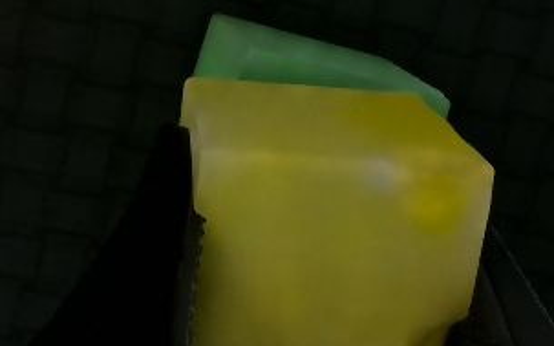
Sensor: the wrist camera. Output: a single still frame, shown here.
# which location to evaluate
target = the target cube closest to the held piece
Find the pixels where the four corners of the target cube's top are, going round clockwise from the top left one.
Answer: [248, 43], [456, 101], [386, 296], [184, 250]
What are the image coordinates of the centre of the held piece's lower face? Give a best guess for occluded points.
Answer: [290, 189]
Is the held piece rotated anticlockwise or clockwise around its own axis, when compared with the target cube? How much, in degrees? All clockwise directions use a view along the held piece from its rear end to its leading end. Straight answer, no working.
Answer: 12 degrees anticlockwise
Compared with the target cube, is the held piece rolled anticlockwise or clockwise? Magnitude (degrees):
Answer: 12 degrees anticlockwise
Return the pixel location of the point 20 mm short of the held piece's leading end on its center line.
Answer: [310, 241]
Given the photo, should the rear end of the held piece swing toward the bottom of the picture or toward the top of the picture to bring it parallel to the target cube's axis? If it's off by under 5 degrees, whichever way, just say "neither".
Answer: neither
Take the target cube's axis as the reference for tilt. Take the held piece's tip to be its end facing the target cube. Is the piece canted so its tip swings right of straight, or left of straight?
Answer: Right
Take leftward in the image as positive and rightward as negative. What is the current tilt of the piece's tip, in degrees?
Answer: -4°
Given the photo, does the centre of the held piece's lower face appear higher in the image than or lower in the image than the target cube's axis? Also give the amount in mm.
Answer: 1 mm lower
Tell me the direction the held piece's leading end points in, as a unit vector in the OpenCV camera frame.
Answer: [-0.08, -0.28, 0.96]
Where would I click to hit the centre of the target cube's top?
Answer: [320, 175]
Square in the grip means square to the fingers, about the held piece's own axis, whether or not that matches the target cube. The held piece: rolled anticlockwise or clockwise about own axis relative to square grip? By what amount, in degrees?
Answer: 11 degrees anticlockwise
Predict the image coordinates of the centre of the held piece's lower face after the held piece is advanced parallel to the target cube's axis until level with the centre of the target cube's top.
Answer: [284, 180]
